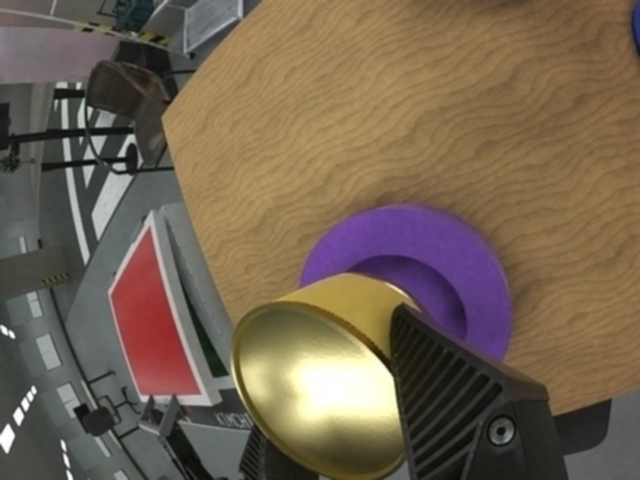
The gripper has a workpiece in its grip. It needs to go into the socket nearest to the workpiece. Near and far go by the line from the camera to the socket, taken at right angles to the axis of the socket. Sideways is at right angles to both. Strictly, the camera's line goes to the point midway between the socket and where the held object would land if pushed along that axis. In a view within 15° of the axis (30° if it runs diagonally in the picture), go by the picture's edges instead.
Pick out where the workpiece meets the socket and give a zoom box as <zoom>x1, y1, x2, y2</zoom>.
<zoom>240, 180, 530, 470</zoom>
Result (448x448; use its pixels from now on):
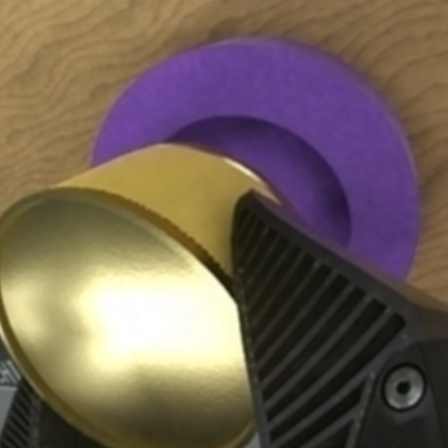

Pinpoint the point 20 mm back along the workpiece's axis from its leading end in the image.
(149, 306)

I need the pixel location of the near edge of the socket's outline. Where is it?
(299, 136)

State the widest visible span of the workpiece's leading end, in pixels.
259

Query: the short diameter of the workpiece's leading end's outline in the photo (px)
206

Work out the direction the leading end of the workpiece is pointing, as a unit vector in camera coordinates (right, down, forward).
[0.57, -0.15, 0.81]

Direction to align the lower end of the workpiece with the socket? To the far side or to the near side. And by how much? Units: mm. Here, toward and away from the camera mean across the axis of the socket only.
0.7 mm to the far side

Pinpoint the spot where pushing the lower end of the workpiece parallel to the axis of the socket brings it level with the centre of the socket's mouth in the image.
(229, 218)

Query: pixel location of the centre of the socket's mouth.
(237, 225)

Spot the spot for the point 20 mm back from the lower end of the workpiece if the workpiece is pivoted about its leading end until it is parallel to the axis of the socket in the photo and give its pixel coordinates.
(153, 310)

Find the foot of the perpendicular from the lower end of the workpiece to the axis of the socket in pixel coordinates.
(197, 279)

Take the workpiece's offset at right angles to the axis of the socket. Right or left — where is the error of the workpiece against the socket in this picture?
Left

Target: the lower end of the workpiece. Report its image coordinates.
(188, 270)

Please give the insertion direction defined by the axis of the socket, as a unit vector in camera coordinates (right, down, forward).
[0.52, -0.20, 0.83]
